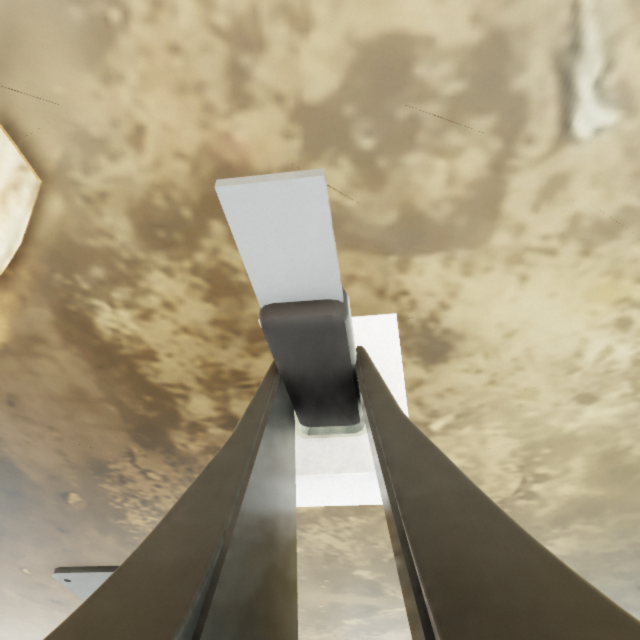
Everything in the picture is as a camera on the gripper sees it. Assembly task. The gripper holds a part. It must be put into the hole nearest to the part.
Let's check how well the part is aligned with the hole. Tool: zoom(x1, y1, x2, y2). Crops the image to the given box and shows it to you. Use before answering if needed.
zoom(220, 220, 450, 450)
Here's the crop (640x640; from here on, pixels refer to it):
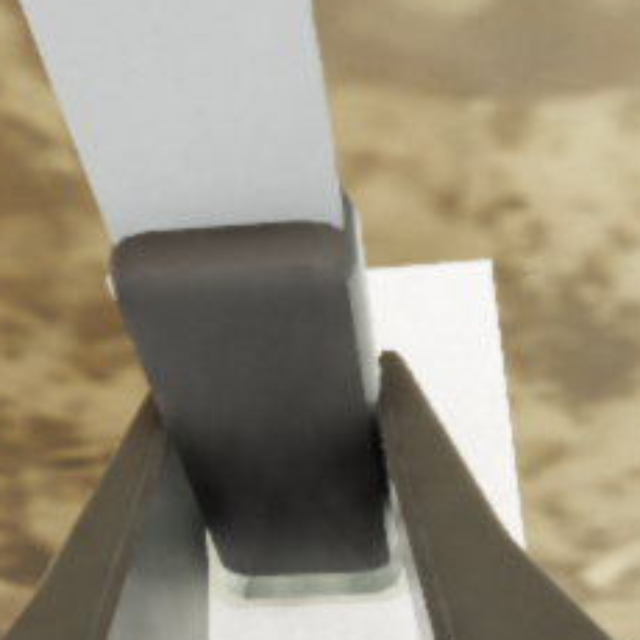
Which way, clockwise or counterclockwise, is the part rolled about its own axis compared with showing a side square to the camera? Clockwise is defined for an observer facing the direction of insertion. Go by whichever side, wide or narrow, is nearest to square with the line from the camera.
Clockwise
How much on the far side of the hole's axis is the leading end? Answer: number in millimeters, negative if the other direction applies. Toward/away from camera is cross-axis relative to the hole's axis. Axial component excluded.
-1
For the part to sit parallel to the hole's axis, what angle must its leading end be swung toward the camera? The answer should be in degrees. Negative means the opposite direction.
0
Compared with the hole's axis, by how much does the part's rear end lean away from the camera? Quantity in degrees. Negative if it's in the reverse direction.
0
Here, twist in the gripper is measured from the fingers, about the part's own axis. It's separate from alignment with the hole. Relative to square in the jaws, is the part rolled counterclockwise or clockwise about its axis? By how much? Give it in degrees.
Clockwise, 6°
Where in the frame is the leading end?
(310, 539)
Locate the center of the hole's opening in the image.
(311, 546)
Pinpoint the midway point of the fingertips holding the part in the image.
(269, 389)
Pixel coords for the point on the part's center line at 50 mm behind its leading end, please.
(237, 263)
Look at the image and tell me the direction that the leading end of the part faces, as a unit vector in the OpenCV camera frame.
[0.14, 0.61, 0.78]
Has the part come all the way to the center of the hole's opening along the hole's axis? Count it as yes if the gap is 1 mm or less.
No
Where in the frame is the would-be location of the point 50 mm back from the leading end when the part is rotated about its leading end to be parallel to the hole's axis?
(234, 262)
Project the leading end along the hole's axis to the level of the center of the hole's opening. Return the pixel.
(313, 551)
